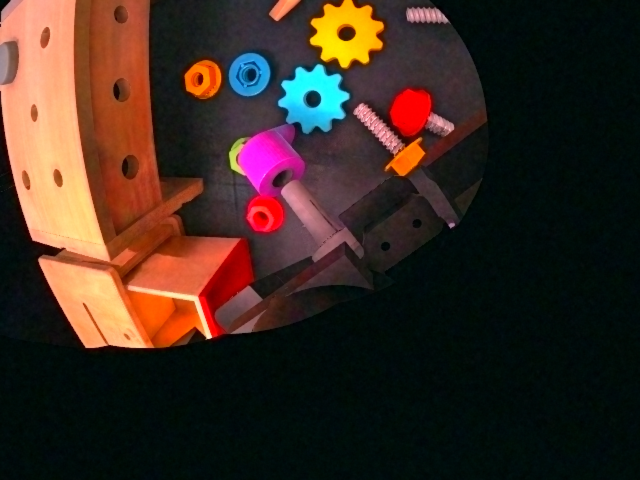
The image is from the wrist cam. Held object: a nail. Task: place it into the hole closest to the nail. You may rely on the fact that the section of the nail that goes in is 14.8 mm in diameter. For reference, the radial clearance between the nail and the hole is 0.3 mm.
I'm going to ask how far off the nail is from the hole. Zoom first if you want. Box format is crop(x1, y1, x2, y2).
crop(250, 160, 350, 260)
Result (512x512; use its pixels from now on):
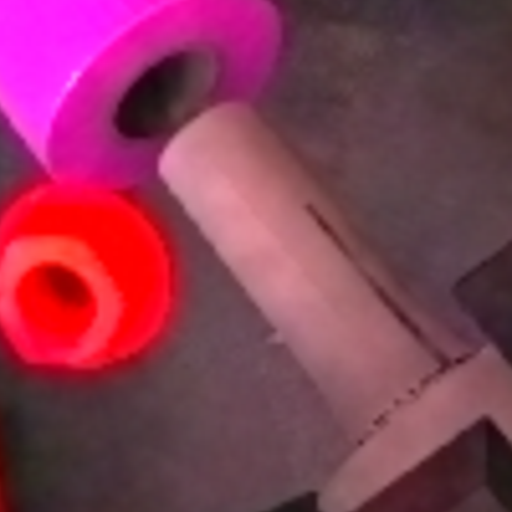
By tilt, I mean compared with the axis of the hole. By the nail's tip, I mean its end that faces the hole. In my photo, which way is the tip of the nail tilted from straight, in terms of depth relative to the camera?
Toward the camera
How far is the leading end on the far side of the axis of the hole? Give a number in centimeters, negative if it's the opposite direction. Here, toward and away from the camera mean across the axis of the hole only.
0.19
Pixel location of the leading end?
x=203, y=138
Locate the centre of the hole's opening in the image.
x=166, y=94
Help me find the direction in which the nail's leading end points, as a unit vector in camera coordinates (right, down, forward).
[-0.61, -0.77, 0.20]
